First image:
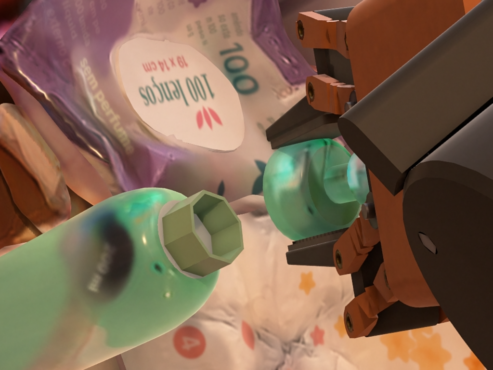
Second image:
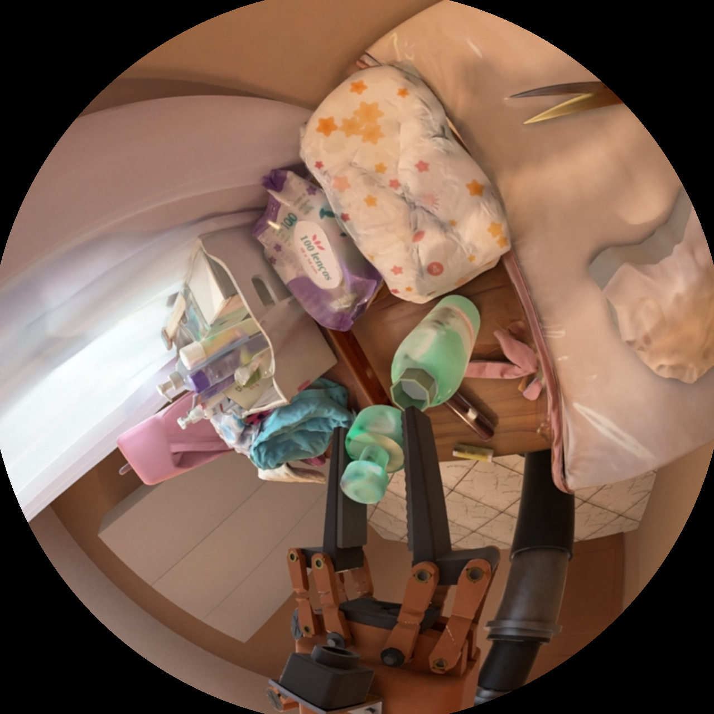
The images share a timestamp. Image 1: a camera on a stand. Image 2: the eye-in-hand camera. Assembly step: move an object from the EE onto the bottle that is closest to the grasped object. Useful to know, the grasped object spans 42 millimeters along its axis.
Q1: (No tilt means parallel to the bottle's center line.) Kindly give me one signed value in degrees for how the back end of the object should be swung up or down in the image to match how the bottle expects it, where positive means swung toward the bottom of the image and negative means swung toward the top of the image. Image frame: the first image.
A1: -11°
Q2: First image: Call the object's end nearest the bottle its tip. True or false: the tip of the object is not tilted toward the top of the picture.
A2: False
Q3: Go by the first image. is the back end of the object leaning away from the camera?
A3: no
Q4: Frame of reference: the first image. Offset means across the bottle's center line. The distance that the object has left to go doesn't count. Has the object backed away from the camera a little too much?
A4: Yes
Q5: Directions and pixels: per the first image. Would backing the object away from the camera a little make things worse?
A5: Yes
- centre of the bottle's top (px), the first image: (217, 226)
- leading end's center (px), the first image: (294, 193)
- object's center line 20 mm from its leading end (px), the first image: (339, 184)
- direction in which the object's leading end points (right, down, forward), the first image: [-0.73, 0.16, 0.67]
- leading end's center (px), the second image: (385, 429)
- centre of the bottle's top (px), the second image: (409, 396)
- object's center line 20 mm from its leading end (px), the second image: (375, 456)
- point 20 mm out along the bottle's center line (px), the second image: (396, 415)
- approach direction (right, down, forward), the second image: [0.52, -0.43, 0.74]
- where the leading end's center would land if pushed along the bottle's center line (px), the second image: (410, 394)
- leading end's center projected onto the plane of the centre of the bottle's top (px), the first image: (221, 229)
